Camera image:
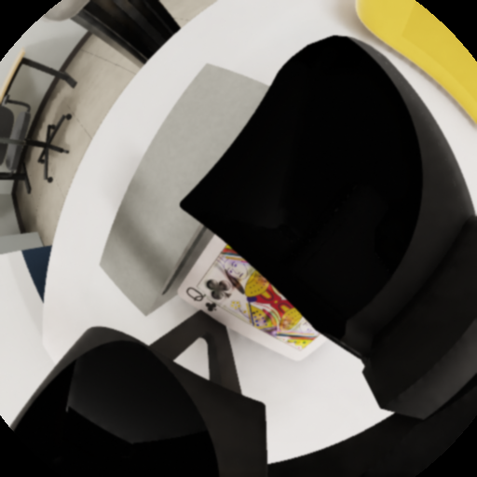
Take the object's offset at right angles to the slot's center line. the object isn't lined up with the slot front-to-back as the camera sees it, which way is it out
back, away from the camera

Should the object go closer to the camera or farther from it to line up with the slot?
Closer

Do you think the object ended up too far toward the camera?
No

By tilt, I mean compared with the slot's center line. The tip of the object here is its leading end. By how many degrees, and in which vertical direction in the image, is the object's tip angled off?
5° down

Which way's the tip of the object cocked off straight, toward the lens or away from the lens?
Toward

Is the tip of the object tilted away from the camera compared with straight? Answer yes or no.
no
